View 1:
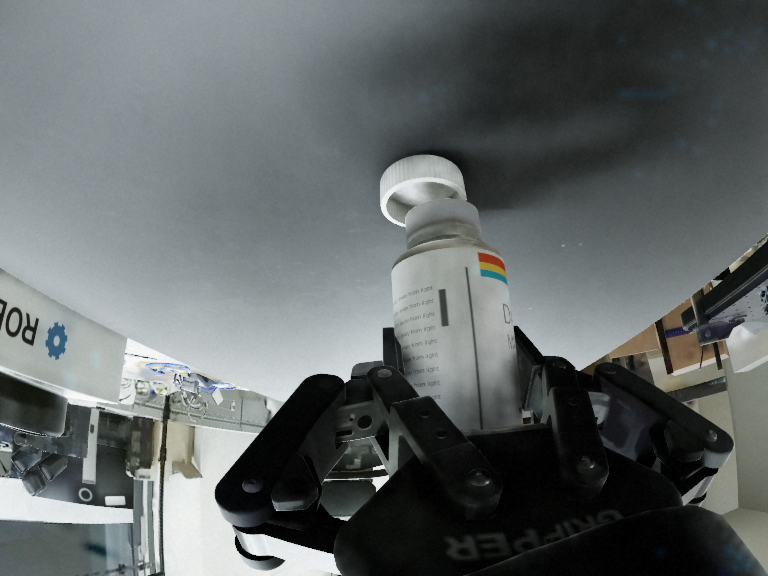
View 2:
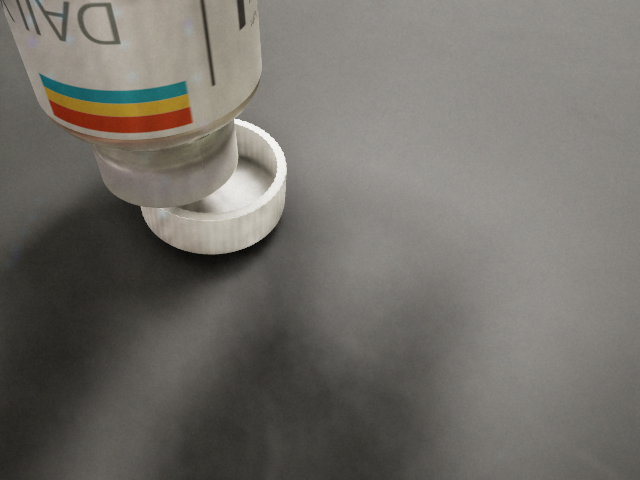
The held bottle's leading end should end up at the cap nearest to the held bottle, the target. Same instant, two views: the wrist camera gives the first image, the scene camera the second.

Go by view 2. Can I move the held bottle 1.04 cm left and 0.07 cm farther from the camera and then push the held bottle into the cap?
Not yet. That move goes the wrong way. Tilt the held bottle's back end 4° right and 3° closer to the camera, pivoting on its leading end. Shift the held bottle 1.04 cm right and 0.07 cm farther from the camera. Then push it straight in.
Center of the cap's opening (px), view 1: (423, 205)
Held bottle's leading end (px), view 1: (441, 218)
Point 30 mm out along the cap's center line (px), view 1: (429, 263)
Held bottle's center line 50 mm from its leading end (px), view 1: (453, 322)
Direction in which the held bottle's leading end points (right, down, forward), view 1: [-0.04, -0.94, 0.33]
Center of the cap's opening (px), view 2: (211, 164)
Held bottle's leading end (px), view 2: (170, 160)
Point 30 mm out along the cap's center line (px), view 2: (205, 69)
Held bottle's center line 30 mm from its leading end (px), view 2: (148, 57)
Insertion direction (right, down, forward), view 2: [-0.08, 0.64, 0.77]
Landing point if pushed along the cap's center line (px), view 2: (171, 168)
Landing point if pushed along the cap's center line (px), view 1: (441, 212)

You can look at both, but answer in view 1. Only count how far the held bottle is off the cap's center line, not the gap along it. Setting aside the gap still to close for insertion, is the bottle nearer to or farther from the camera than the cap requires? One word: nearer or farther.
farther

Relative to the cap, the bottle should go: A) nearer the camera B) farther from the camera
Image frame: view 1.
A
